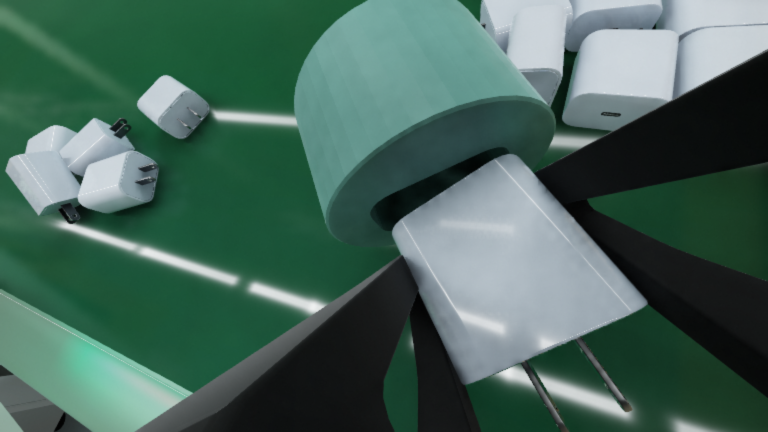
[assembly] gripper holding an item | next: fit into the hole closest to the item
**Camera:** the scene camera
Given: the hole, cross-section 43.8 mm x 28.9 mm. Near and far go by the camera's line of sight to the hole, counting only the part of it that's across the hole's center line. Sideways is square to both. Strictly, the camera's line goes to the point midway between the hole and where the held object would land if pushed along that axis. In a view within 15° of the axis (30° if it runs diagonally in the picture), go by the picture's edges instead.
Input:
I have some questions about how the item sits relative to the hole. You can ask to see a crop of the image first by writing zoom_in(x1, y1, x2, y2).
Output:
zoom_in(260, 22, 670, 432)
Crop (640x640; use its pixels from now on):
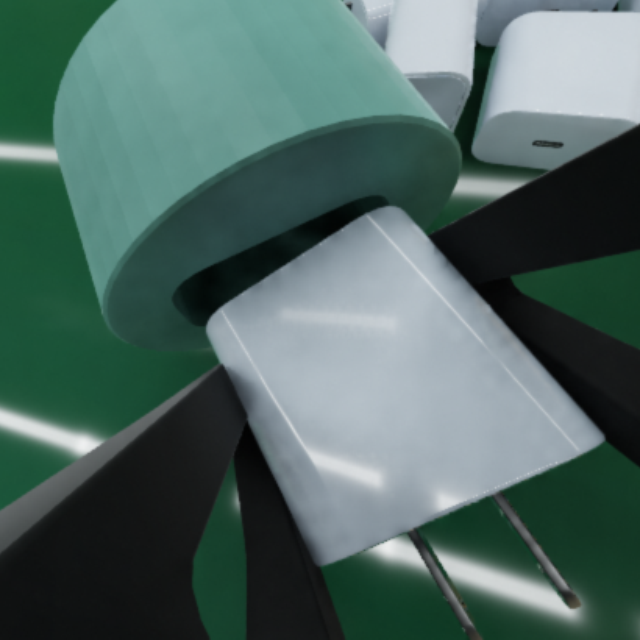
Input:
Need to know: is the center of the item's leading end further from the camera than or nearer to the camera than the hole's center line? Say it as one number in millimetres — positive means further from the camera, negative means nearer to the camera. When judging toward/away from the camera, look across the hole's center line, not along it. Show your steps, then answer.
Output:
Leading end at [306, 286], hole at [280, 270]
Gap along the axis ≈ 4.7 mm
Pushed straight in, it lands at [295, 266]
Its miss has a component of 3.4 px further from the camera
Scale that way ≈ 1.95 px/mm
Offset = 3.4 / 1.95 = 1.7 mm
So: 1.7
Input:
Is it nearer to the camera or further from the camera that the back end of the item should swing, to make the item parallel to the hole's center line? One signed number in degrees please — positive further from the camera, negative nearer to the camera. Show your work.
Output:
If it were straight, the item would be seen about 70° from end-on
It's seen about 66° from end-on
Its back end leans 70 - 66 = 4° nearer to the camera, so its leading end points further from the camera
So: 4
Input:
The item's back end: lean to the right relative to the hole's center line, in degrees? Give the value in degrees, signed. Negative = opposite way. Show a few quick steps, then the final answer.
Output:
Leading end at [306, 286]
50 mm back along its center line: [482, 557]
If it were straight, that would be at [451, 562]
The difference has a component of 29.0 px to the right
At about 7.21 px/mm, that's 29.0 / 7.21 = 4.0 mm
Its back end leans asin(4.0 / 50) = 5° that way, so its leading end points to the left
So: 5
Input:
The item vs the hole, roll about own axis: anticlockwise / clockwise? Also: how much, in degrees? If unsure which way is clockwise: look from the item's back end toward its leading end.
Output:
Anticlockwise, 11°
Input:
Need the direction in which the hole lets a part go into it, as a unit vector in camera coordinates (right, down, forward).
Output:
[-0.33, -0.85, 0.41]
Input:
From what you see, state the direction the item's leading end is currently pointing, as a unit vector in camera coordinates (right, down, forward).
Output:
[-0.37, -0.79, 0.49]
